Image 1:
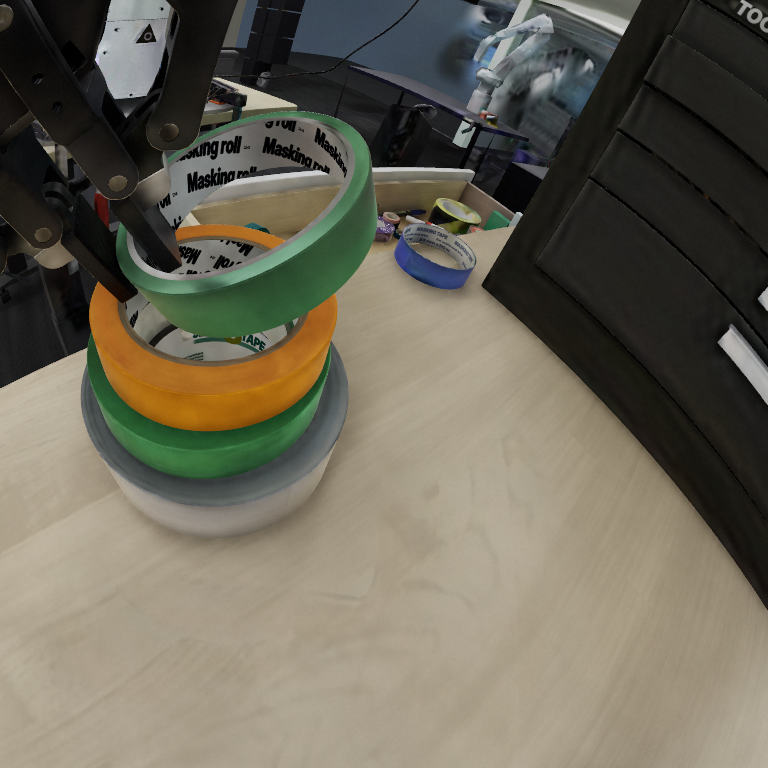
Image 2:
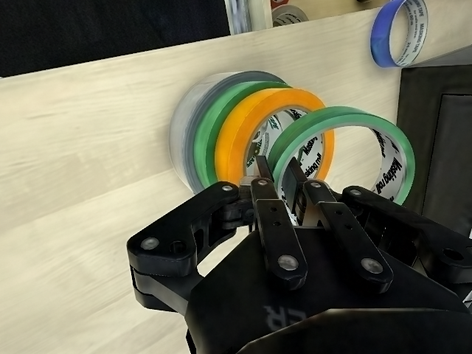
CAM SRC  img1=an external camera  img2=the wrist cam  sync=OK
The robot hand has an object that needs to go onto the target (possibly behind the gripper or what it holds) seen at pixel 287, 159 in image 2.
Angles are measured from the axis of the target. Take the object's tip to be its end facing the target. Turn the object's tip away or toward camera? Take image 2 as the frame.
toward

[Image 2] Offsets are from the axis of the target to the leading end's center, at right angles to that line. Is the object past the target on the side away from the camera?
Yes

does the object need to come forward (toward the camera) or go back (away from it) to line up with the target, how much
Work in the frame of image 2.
forward, 14.1 mm

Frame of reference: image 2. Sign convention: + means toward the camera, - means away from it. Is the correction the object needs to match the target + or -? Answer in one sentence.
The correction is +.

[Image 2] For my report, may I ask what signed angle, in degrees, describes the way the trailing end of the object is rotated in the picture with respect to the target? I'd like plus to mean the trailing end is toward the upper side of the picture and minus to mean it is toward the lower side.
-15°

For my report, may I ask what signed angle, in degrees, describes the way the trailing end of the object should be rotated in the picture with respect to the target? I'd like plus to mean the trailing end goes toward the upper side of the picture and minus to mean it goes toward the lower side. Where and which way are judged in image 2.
+15°
